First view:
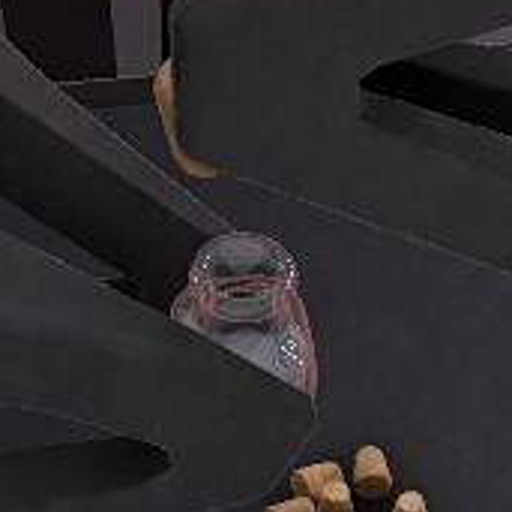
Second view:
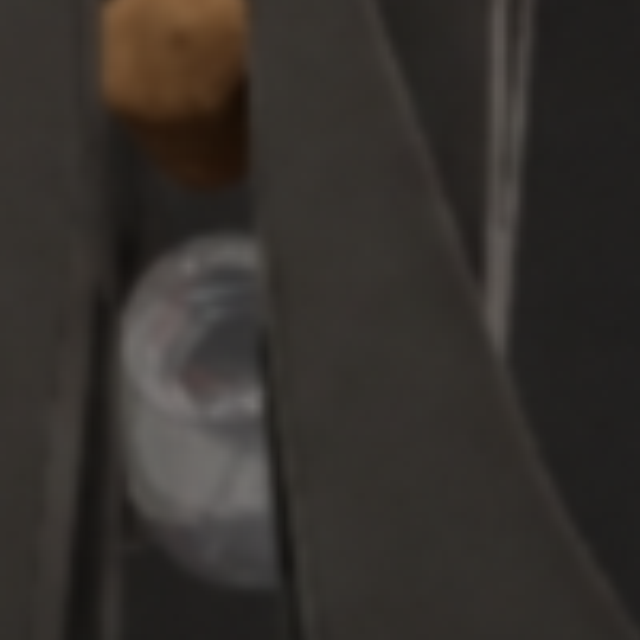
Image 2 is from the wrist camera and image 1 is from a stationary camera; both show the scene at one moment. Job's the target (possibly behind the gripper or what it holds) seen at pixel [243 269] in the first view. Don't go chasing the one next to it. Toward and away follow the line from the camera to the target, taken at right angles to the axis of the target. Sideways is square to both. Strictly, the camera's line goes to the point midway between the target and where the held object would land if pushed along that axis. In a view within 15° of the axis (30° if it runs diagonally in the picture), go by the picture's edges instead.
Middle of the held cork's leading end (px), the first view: [204, 159]
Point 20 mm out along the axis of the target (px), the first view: [240, 113]
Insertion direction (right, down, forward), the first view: [-0.03, 0.53, 0.85]
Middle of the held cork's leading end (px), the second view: [213, 147]
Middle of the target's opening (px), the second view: [219, 323]
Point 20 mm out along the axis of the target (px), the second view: [124, 136]
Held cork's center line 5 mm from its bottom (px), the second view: [190, 95]
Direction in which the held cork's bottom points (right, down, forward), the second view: [0.23, 0.45, 0.86]
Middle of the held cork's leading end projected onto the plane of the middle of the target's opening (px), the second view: [265, 263]
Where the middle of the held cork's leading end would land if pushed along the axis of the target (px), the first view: [209, 254]

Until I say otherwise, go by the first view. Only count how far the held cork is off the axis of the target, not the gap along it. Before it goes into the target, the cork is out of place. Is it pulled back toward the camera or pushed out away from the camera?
Pushed out

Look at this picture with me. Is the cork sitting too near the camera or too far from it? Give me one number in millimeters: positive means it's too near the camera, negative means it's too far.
-2.1 mm

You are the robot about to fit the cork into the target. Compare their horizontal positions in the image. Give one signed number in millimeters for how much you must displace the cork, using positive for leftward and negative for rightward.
-3.3 mm

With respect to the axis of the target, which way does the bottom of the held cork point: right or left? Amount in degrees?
0°

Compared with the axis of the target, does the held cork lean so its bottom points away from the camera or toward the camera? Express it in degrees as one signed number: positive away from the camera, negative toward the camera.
0

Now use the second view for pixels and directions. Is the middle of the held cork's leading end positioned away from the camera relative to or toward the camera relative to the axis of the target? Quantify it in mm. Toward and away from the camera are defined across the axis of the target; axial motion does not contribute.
Away, 2.0 mm

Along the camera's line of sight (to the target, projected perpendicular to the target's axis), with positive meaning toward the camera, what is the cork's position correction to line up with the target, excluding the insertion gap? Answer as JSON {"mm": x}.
{"mm": 2.0}
